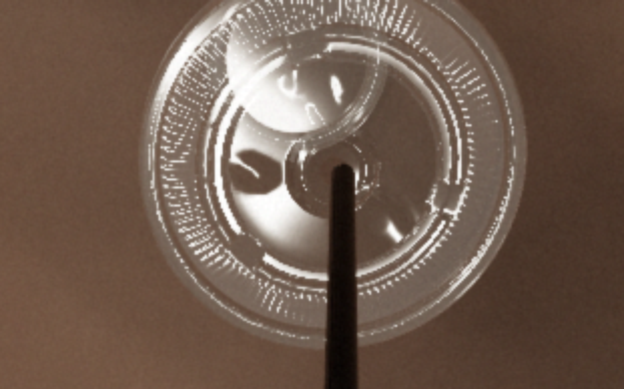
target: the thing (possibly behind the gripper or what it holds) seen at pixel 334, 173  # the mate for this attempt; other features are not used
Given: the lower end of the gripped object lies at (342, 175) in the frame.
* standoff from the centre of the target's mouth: 26 mm

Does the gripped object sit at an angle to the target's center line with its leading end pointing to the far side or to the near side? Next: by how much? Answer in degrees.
2 degrees to the near side

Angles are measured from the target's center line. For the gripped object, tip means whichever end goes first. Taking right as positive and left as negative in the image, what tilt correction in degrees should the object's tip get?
-7°

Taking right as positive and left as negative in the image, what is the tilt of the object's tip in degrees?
7°
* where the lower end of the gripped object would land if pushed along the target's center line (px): (332, 145)

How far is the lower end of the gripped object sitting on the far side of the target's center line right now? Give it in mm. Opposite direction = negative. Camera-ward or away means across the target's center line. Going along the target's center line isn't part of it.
-7

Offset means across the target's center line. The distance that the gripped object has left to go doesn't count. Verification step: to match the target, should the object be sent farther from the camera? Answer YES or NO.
YES
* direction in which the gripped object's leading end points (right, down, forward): [0.04, -0.57, 0.82]
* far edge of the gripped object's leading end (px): (346, 186)
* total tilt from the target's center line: 7 degrees
